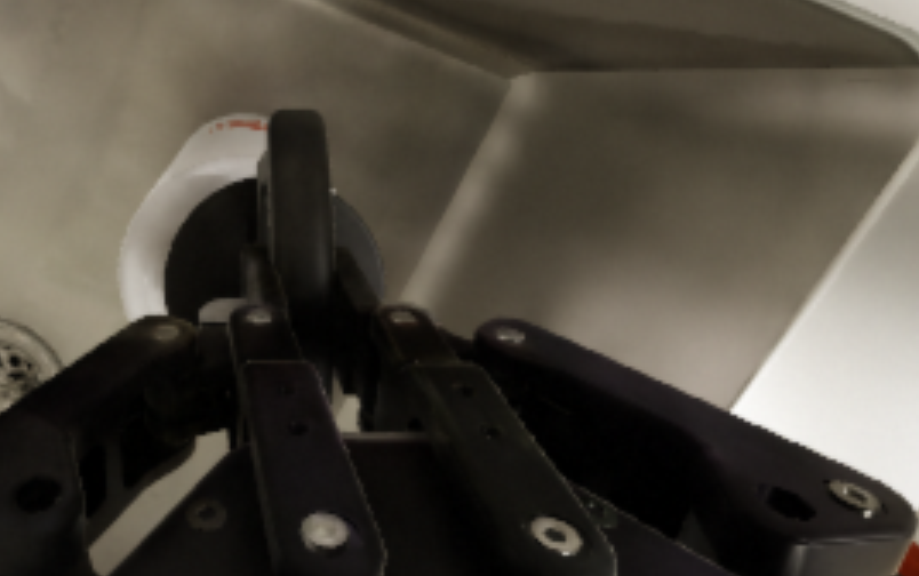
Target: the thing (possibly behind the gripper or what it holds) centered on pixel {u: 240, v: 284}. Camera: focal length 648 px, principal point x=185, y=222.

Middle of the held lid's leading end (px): x=265, y=281
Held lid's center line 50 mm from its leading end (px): x=292, y=289
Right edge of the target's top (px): x=363, y=281
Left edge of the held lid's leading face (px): x=162, y=284
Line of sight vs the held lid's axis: 8°
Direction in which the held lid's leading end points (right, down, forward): [-0.02, 0.05, 1.00]
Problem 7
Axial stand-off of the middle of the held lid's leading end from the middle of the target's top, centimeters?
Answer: Can't tell exactly at this size: roughly 0.80 to 3.20 cm. A closer look would help.
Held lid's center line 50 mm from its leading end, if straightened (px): x=270, y=344
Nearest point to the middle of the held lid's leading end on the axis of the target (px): x=240, y=295
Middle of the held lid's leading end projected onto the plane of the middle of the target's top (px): x=264, y=270
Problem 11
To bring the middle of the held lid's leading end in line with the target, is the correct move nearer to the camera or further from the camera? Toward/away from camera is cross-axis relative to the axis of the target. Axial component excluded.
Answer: Further
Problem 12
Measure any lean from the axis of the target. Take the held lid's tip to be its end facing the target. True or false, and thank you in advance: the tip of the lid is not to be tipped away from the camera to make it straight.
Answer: True
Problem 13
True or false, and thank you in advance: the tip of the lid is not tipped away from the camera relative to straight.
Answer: False
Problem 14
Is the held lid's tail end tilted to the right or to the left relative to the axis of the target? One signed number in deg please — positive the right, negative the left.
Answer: +7
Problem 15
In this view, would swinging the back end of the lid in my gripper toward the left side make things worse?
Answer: No
